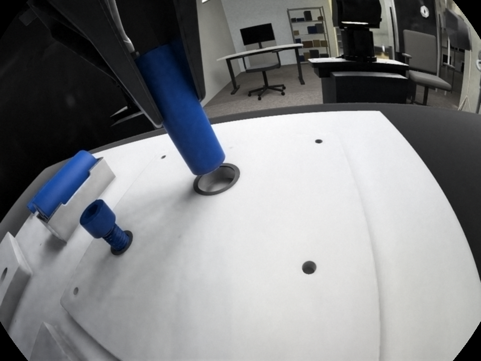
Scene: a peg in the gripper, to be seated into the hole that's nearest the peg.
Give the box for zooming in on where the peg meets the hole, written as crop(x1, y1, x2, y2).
crop(80, 30, 300, 250)
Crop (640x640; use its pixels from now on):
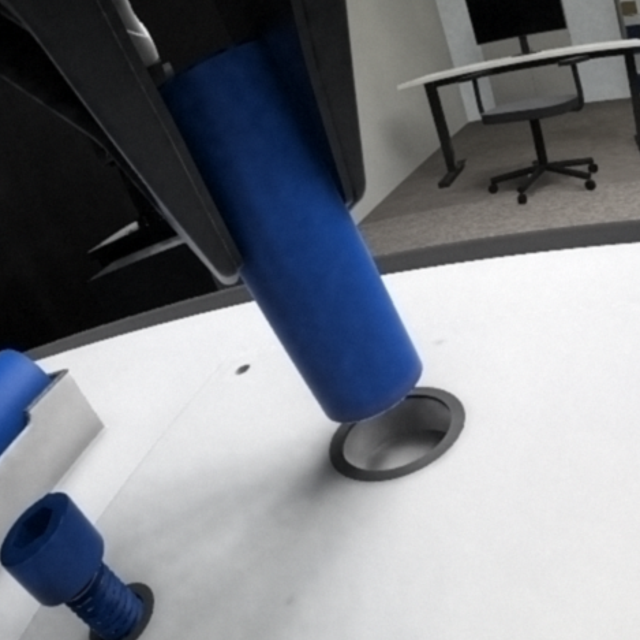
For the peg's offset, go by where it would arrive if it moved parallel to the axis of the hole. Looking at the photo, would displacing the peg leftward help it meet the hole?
No
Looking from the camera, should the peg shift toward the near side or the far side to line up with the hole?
Near side
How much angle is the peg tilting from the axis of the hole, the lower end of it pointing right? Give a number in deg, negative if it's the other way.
6
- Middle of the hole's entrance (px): (395, 430)
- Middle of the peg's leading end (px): (373, 387)
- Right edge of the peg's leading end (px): (422, 362)
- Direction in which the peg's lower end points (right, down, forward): [0.34, 0.72, 0.61]
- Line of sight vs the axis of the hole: 55°
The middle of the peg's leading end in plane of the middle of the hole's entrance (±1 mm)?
No
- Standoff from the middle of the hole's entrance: 6.8 mm
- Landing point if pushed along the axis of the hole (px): (388, 424)
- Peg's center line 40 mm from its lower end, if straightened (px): (269, 117)
